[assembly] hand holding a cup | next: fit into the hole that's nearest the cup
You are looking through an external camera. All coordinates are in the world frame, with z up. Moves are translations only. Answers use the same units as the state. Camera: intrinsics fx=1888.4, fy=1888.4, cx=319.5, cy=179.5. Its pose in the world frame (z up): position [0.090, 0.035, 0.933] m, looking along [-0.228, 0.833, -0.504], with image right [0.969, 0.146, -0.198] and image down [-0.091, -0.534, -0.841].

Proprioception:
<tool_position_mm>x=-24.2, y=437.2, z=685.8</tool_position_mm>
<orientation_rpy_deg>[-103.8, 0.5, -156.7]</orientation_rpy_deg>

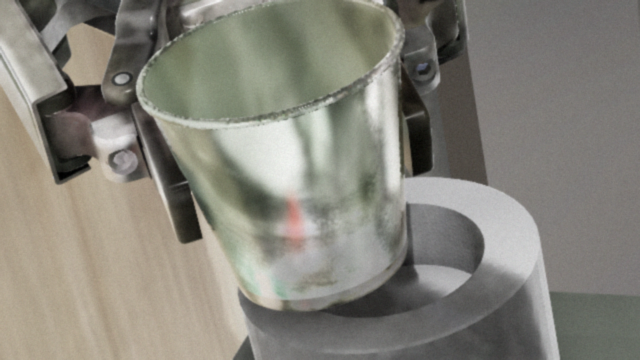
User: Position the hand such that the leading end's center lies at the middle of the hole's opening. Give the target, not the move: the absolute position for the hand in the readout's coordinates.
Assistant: x=-9.4, y=448.4, z=678.8

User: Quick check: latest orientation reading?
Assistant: [-103.8, 0.5, -156.7]
